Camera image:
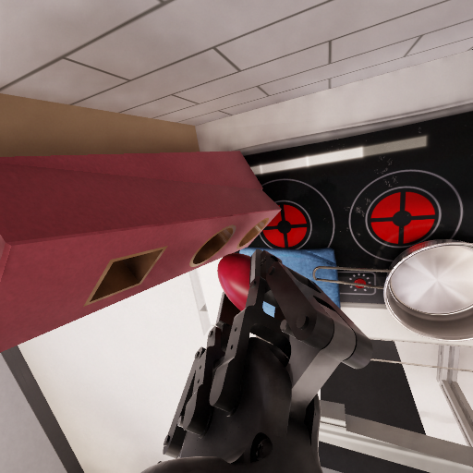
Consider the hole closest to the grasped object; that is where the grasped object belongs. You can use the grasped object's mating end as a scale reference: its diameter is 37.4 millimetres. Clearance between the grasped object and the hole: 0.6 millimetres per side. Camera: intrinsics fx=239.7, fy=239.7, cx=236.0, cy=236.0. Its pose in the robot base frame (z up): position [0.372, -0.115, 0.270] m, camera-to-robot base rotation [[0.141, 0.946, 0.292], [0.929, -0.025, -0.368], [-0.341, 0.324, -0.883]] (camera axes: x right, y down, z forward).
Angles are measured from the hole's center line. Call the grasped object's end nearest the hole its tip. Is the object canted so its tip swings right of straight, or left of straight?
Left

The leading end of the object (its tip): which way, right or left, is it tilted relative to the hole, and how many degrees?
Left, 6°

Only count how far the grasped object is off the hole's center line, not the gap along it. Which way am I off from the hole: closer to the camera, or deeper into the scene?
Deeper into the scene.

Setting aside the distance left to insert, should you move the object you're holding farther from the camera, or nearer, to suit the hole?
Nearer

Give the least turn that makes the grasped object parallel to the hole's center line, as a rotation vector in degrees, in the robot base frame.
[7, -7, -1]

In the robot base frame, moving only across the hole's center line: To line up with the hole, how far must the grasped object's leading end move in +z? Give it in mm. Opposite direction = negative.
9

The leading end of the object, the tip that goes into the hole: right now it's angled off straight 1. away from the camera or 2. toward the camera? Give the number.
2

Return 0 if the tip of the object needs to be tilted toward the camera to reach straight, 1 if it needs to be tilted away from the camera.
1

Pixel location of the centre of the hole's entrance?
(213, 246)

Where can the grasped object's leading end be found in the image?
(221, 258)

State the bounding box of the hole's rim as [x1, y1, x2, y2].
[193, 227, 233, 264]

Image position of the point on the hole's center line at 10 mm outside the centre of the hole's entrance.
(222, 256)

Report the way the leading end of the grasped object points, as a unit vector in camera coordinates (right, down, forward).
[-0.75, -0.66, 0.08]

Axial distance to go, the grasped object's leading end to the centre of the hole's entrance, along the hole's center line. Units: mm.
8 mm

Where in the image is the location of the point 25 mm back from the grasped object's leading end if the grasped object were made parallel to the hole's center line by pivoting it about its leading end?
(242, 282)

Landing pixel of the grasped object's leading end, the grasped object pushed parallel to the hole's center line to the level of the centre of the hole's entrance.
(214, 251)

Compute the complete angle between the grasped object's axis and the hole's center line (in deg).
10°
